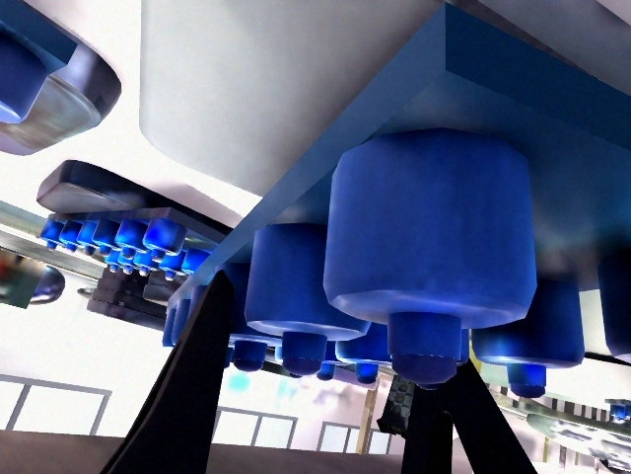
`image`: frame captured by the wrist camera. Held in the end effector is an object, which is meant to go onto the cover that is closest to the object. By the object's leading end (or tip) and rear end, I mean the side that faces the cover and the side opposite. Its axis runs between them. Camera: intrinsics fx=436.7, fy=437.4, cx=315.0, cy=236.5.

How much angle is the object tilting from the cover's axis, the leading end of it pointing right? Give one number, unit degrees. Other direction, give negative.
-10

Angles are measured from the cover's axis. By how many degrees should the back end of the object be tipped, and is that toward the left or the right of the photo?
10°, toward the left.

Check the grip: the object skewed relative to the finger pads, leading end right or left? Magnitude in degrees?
Left, 8°

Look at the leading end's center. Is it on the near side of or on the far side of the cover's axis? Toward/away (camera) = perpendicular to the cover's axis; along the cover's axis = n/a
Far side

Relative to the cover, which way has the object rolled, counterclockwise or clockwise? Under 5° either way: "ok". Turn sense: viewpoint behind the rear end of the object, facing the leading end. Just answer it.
ok

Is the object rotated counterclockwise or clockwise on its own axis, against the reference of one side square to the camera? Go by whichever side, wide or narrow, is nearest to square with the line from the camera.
Clockwise

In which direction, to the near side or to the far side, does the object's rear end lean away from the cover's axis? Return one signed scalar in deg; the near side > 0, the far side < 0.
+2

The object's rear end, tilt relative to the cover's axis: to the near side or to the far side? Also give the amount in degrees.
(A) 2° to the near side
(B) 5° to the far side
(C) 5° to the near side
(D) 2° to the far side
A
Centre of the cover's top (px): (352, 160)
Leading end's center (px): (326, 276)
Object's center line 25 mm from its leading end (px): (317, 374)
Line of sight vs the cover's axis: 63°
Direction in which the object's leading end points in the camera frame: [0.09, -0.95, 0.31]
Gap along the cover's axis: 31.9 mm
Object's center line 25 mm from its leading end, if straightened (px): (300, 371)
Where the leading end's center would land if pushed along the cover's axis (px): (353, 171)
